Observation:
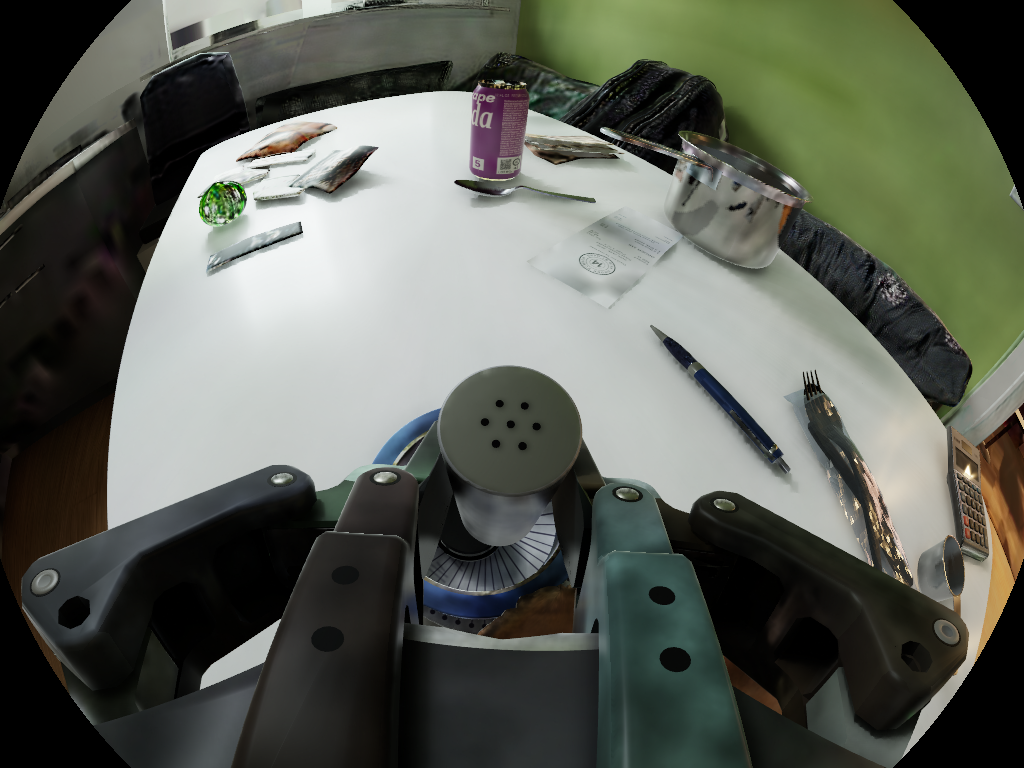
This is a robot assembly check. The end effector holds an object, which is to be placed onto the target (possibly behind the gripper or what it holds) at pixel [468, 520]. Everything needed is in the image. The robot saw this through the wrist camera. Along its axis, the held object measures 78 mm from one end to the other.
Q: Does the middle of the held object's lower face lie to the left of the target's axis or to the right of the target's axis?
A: right
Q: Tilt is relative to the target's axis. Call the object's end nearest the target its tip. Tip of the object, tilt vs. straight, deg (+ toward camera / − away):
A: -5°
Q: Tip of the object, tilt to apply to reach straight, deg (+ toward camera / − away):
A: 5°
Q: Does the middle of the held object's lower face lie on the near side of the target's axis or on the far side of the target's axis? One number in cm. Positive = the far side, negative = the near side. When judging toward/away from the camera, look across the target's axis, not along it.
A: 0.27
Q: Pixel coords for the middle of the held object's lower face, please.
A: (498,508)
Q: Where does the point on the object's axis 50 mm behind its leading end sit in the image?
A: (504,468)
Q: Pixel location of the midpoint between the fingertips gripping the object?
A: (505,456)
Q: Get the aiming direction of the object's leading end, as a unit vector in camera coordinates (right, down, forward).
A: [-0.07, 0.53, 0.84]
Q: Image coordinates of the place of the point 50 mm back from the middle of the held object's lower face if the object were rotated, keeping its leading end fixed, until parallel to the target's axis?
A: (508,454)
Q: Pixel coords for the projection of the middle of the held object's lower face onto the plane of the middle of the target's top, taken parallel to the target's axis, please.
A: (497,517)
